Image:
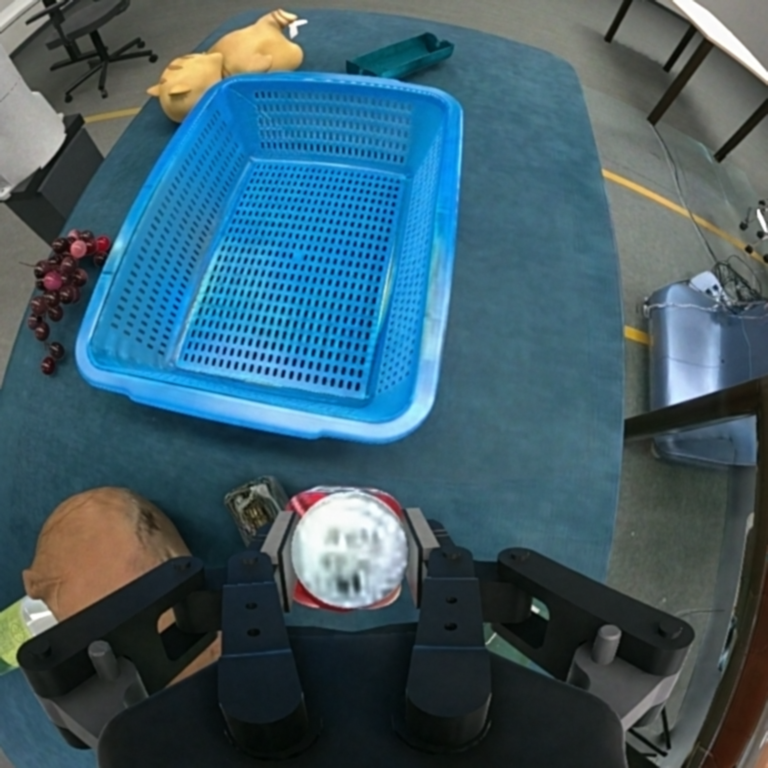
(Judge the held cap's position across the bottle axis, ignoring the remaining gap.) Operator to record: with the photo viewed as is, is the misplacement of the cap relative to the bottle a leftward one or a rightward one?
Rightward
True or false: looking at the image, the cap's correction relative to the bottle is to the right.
False
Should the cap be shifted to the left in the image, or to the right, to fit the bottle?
It should be shifted to the left.
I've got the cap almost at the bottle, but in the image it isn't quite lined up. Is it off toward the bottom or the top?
top
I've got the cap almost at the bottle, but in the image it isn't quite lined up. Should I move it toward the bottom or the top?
bottom
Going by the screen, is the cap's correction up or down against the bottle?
The correction is down on the screen.
